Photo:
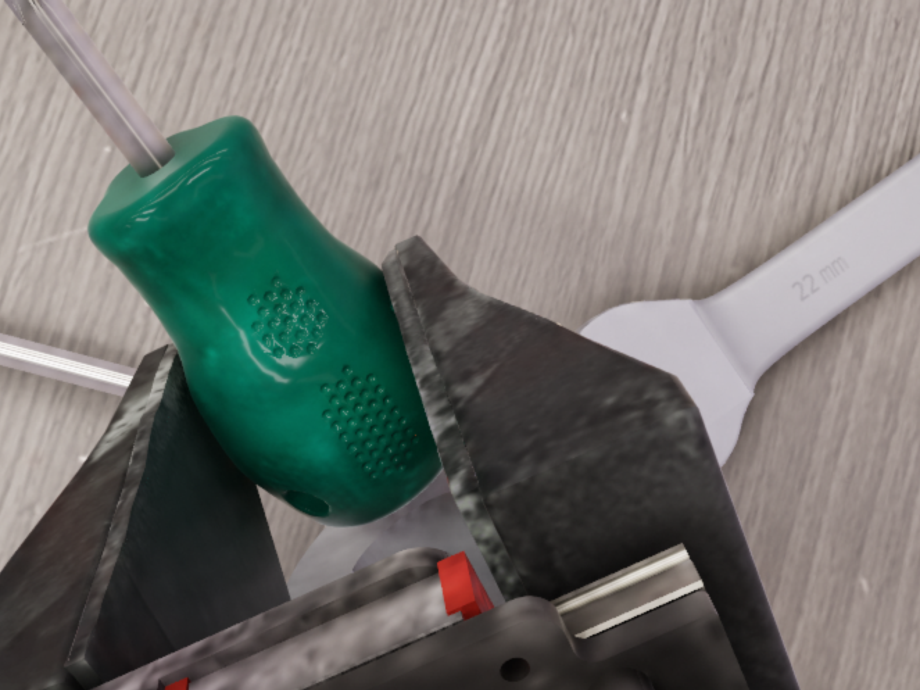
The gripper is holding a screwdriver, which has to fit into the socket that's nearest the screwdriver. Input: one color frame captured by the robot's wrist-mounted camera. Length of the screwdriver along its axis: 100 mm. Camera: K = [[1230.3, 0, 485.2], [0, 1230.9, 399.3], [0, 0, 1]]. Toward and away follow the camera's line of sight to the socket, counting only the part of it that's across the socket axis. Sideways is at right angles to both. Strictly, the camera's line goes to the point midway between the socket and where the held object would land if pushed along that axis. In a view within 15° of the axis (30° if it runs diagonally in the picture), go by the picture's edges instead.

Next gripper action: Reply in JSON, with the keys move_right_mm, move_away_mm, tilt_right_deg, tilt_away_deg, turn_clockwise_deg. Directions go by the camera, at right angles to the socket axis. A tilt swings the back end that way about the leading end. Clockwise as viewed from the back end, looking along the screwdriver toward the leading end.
{"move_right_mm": -2.1, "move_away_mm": -3.5, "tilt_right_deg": 3, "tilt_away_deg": -3, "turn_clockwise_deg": 0}

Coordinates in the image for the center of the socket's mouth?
(438, 566)

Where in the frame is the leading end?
(391, 473)

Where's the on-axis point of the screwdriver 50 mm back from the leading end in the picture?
(201, 221)

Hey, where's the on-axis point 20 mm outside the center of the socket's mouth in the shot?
(380, 481)

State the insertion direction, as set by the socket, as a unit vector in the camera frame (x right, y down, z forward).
[0.43, 0.73, 0.53]

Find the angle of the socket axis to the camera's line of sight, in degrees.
52 deg

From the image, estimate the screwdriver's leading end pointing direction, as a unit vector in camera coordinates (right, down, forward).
[0.48, 0.72, 0.50]

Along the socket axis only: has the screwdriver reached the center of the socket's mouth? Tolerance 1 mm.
No

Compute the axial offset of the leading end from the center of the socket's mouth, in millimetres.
18 mm

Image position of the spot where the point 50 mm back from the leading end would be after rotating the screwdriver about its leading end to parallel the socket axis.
(219, 216)

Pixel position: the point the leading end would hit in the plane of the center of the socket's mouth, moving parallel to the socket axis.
(442, 548)
